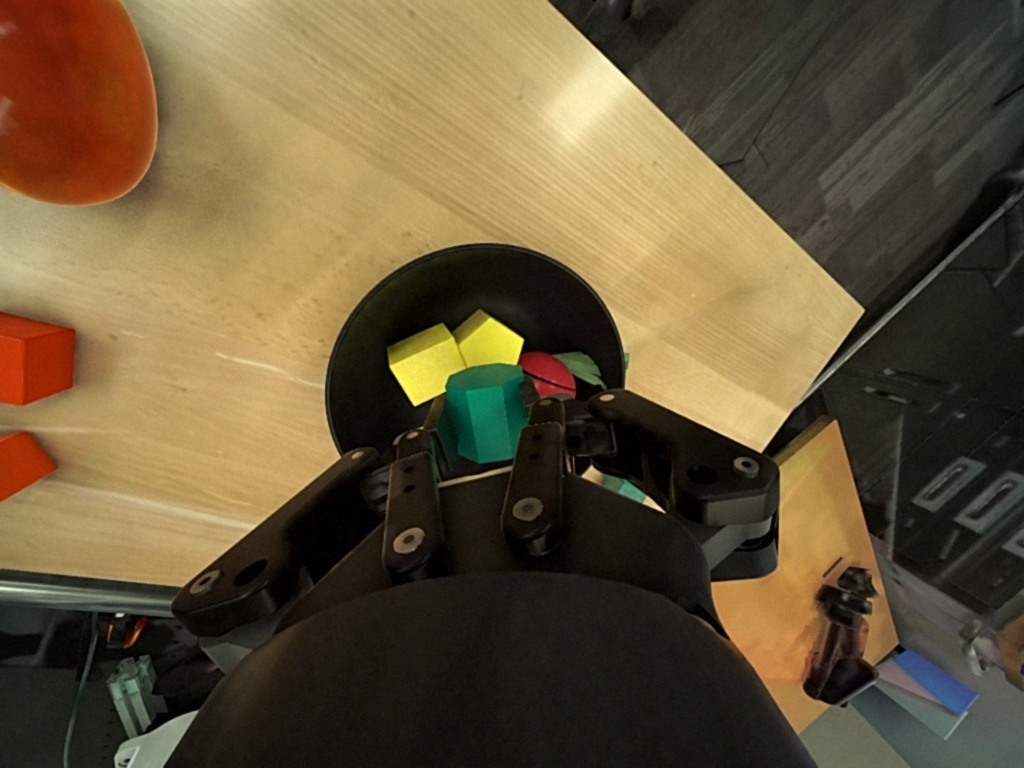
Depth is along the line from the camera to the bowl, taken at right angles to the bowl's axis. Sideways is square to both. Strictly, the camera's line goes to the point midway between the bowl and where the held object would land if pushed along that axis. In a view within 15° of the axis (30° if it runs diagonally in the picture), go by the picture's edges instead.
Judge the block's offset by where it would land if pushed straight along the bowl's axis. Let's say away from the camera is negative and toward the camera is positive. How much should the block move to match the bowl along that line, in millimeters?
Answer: -7 mm

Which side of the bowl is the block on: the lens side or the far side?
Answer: the lens side

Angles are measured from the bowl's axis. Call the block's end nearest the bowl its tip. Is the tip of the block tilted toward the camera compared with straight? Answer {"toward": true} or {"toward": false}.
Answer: {"toward": false}

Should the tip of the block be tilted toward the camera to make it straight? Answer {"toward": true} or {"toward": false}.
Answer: {"toward": true}

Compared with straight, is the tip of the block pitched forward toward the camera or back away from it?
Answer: The tip is pitched back away from the camera.

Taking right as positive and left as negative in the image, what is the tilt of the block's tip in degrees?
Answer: 10°

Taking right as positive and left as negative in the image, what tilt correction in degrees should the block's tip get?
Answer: -10°

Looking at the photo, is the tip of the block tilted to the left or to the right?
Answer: To the right.
